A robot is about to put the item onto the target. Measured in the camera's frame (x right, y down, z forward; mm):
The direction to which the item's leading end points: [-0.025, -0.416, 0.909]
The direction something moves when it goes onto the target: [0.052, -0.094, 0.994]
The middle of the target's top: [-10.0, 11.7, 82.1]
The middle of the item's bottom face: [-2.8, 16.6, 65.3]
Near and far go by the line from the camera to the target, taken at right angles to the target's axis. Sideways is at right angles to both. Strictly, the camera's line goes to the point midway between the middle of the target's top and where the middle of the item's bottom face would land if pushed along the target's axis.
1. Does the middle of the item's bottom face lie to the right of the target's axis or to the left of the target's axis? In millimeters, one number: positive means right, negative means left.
8.7
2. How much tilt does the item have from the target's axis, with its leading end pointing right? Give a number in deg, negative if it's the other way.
-12.2
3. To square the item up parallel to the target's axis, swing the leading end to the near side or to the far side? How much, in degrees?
far side, 15.6°
